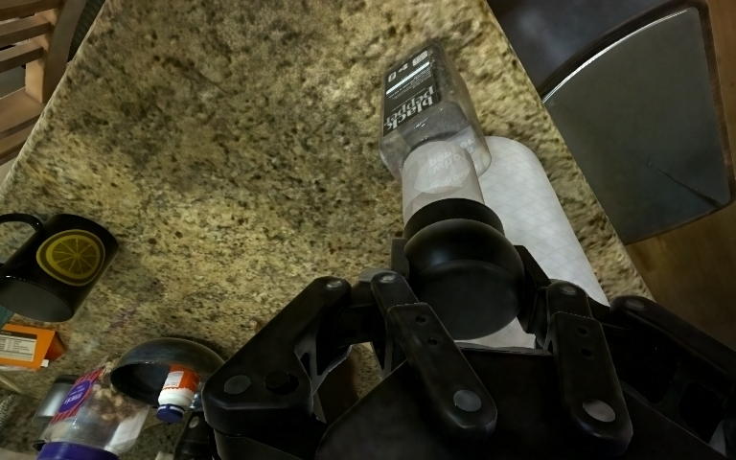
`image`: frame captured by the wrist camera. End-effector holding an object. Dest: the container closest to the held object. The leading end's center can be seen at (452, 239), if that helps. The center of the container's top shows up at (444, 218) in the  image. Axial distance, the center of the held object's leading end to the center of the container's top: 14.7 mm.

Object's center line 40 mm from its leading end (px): (460, 302)
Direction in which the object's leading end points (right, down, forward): [0.09, -0.61, 0.79]
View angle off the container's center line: 42.5 degrees
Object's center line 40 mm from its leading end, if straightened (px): (463, 309)
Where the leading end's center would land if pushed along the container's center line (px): (448, 218)
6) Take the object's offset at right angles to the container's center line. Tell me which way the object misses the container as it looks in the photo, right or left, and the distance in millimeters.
Right, 2.1 millimeters
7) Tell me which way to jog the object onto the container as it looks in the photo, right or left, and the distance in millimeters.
Left, 2.1 millimeters
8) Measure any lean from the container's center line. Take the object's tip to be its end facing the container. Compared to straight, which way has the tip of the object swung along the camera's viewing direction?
Away from the camera
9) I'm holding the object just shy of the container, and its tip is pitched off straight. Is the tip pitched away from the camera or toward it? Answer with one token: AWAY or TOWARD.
AWAY
